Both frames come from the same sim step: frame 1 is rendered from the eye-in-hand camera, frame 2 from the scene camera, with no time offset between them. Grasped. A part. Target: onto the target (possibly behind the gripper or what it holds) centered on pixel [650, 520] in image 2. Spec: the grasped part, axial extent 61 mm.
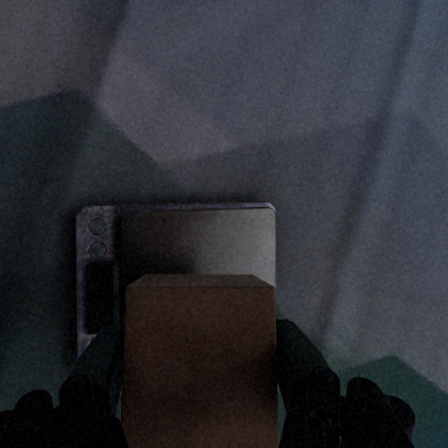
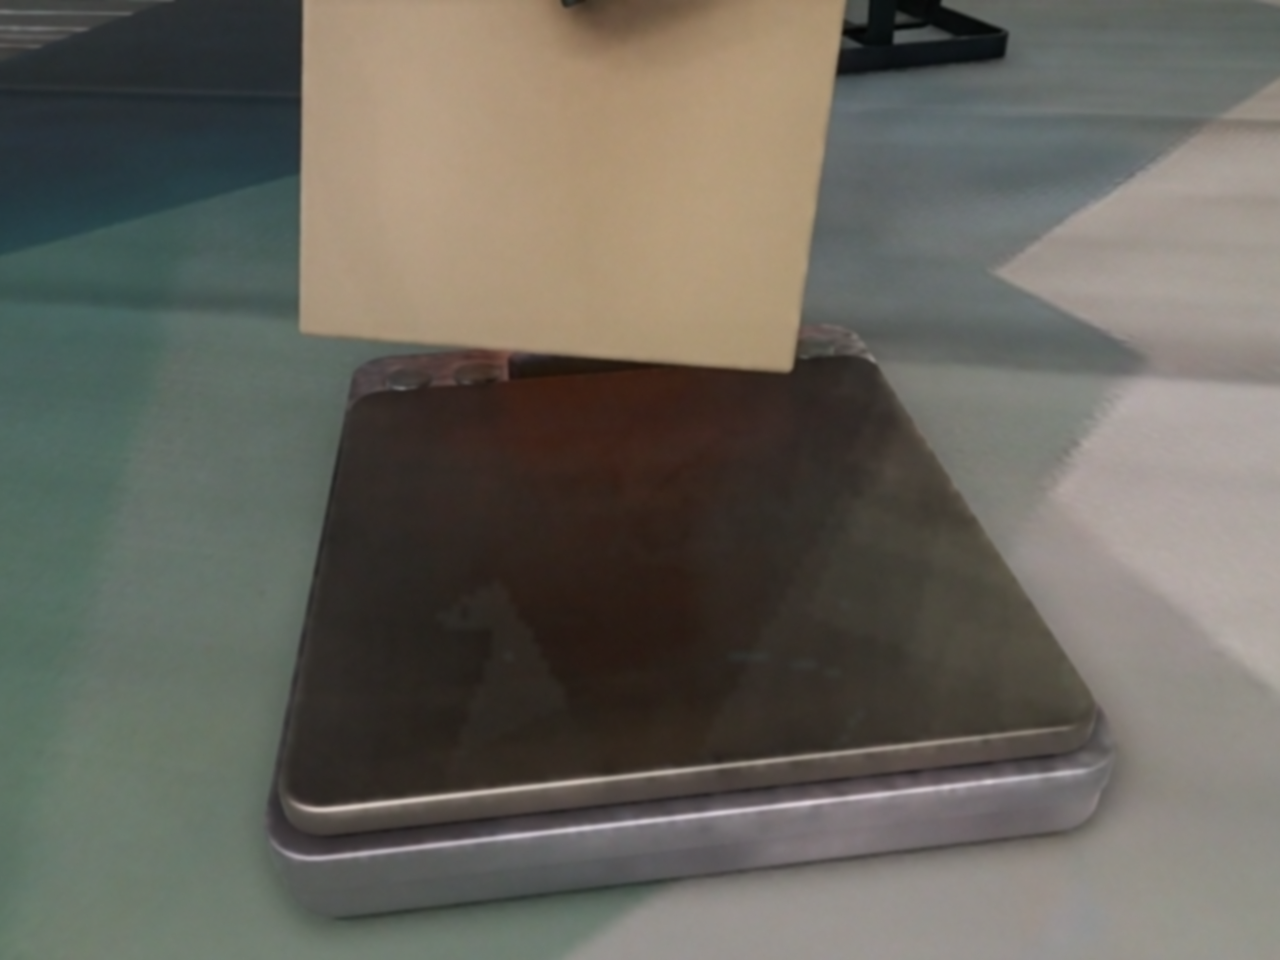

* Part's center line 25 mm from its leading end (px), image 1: (199, 343)
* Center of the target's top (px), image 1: (203, 290)
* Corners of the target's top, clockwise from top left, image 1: (118, 211), (276, 206), (277, 359), (119, 384)
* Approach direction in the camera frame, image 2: [0.03, 0.83, 0.55]
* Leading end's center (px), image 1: (199, 331)
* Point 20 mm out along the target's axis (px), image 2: (647, 408)
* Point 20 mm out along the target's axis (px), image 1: (213, 299)
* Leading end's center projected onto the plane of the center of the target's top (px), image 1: (185, 313)
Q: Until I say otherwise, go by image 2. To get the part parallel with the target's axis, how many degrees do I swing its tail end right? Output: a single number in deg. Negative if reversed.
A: -8
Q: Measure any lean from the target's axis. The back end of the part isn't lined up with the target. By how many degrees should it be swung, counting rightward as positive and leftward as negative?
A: -8°
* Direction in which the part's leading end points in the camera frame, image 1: [-0.04, 0.14, 0.99]
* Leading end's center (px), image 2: (548, 314)
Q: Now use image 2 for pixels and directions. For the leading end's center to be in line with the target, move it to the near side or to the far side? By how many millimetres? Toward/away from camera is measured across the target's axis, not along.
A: 10.5 mm to the near side
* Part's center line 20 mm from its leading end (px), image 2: (559, 173)
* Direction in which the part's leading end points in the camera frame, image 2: [-0.10, 0.95, 0.30]
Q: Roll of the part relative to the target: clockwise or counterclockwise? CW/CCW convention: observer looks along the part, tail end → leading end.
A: Clockwise
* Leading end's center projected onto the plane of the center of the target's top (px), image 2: (562, 487)
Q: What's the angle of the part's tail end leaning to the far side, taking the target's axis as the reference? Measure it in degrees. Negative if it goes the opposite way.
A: 16
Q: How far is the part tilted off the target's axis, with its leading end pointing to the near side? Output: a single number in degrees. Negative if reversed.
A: 16
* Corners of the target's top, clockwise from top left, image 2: (350, 389), (872, 347), (1118, 725), (264, 821)
